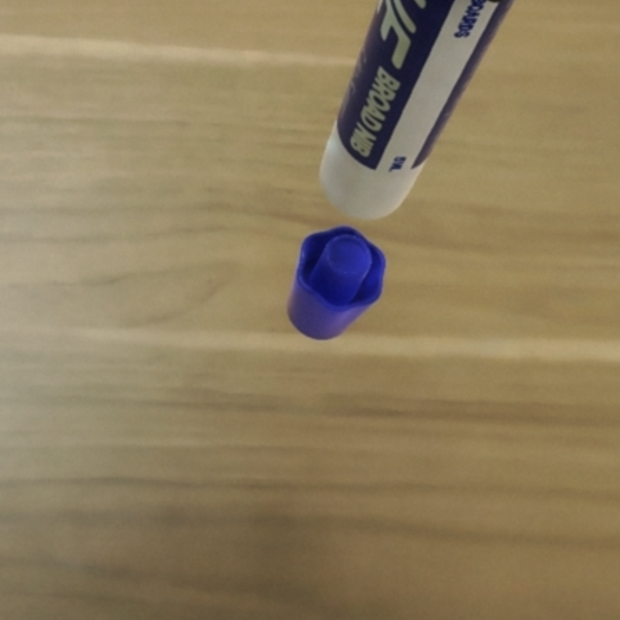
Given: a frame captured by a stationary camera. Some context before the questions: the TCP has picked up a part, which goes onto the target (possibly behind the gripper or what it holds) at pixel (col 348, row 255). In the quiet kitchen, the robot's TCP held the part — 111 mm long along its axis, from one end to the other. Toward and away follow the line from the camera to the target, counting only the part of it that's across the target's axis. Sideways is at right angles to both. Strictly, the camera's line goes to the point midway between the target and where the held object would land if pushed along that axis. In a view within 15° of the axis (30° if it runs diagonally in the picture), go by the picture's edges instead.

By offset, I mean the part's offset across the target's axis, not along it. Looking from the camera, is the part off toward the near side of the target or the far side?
Far side

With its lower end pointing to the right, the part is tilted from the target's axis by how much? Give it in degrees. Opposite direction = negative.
1

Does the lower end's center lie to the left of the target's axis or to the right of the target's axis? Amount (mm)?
Left, 4 mm
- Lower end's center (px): (363, 179)
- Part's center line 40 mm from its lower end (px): (423, 45)
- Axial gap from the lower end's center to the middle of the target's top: 19 mm
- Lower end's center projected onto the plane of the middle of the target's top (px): (341, 224)
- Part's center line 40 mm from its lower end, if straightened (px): (428, 47)
